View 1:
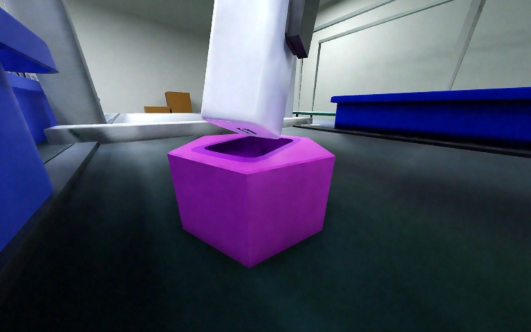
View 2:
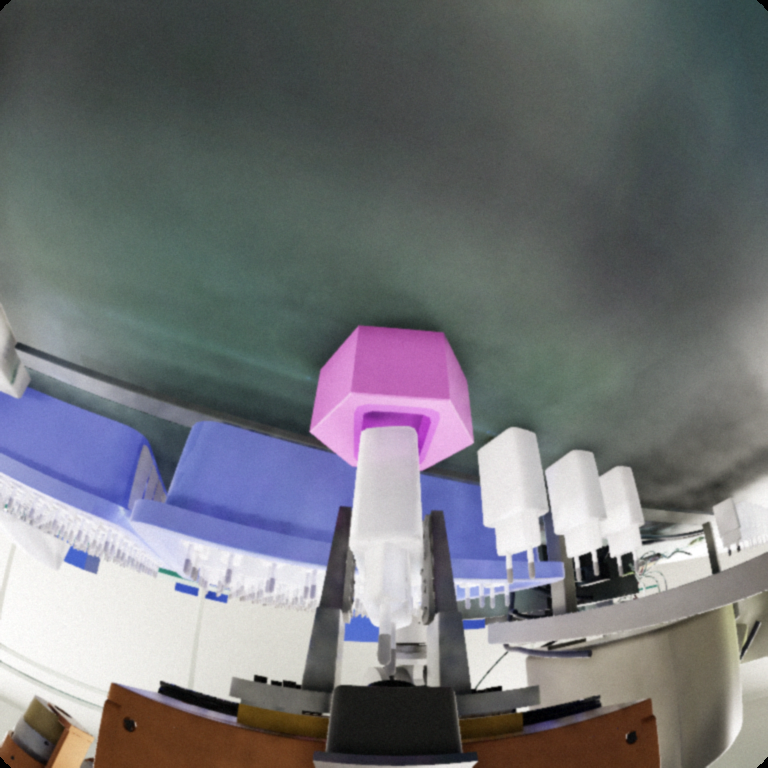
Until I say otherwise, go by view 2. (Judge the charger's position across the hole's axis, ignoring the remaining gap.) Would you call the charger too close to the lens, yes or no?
No
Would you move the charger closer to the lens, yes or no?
Yes
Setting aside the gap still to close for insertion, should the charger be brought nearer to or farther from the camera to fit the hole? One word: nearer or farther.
nearer
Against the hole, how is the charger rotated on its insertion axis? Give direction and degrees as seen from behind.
Anticlockwise 11°
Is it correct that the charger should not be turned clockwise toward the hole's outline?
No
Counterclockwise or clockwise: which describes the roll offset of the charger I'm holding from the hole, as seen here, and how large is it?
Counterclockwise, 11°.
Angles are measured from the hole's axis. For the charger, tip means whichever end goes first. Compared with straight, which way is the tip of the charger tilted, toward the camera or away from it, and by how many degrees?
Away from the camera, 18°
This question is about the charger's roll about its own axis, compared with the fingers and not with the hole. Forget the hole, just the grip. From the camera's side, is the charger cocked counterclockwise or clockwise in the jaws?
counterclockwise
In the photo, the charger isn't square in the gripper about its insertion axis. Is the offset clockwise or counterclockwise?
Counterclockwise
